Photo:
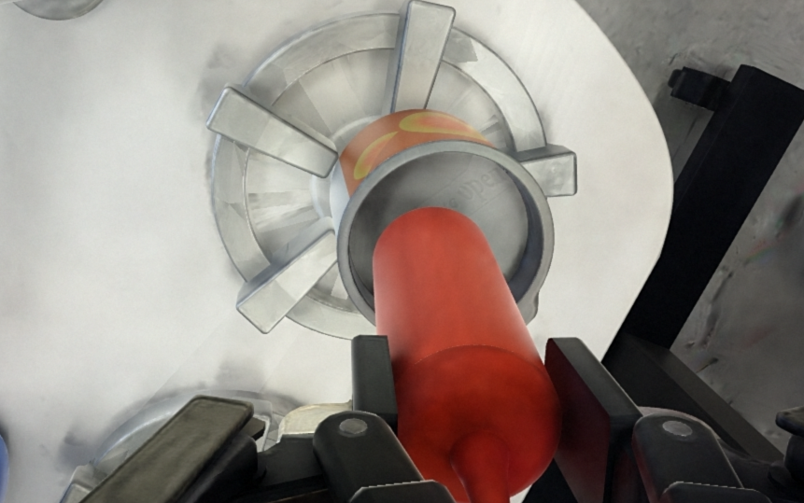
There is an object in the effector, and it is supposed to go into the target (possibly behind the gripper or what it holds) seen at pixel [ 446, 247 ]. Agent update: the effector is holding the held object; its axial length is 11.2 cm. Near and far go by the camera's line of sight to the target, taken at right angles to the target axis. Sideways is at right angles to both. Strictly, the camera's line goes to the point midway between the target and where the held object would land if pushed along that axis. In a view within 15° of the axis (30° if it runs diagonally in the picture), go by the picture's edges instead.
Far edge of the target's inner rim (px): [490, 322]
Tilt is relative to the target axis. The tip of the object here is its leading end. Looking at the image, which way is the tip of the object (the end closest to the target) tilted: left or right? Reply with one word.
right
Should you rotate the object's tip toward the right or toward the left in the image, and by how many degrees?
Toward the left, 5.9°
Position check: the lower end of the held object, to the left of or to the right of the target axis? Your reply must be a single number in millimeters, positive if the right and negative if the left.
-6
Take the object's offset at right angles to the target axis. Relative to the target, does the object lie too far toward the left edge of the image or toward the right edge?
It lies too far toward the left edge.
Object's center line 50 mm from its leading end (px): [451, 342]
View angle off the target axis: 23.5°
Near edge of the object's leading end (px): [402, 212]
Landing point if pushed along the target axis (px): [426, 252]
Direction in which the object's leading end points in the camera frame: [0.02, -0.32, 0.95]
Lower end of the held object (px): [431, 260]
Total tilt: 6.1°
